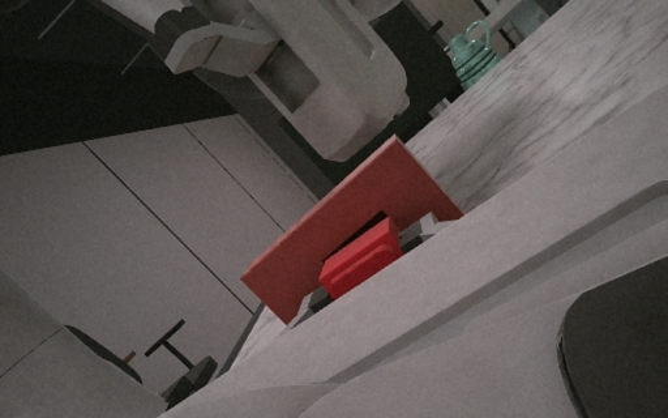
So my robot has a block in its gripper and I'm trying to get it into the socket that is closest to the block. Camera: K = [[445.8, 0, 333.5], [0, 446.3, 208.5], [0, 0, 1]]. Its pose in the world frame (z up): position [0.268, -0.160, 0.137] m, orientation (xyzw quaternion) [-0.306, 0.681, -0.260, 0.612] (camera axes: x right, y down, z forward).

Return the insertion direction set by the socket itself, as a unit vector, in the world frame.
[0.97, -0.23, 0.00]
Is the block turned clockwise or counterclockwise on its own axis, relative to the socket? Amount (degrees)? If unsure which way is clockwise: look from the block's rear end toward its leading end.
5 degrees clockwise
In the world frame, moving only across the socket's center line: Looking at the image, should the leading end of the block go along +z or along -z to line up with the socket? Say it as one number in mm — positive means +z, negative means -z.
1.8
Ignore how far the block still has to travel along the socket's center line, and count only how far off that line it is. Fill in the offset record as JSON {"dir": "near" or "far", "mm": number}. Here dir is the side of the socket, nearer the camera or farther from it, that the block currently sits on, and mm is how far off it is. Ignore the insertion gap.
{"dir": "far", "mm": 1.5}
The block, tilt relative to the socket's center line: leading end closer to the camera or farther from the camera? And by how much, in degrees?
0 degrees
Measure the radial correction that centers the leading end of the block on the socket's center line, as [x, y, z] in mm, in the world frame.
[-0.1, -0.3, 1.8]
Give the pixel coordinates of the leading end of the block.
(380, 269)
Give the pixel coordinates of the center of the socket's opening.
(378, 264)
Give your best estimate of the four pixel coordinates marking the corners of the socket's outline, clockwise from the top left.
(321, 260), (381, 209), (436, 269), (375, 316)
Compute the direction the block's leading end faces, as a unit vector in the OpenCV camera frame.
[0.12, -0.26, 0.96]
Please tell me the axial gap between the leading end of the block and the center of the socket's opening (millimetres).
0.7
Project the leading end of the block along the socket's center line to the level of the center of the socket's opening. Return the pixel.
(380, 268)
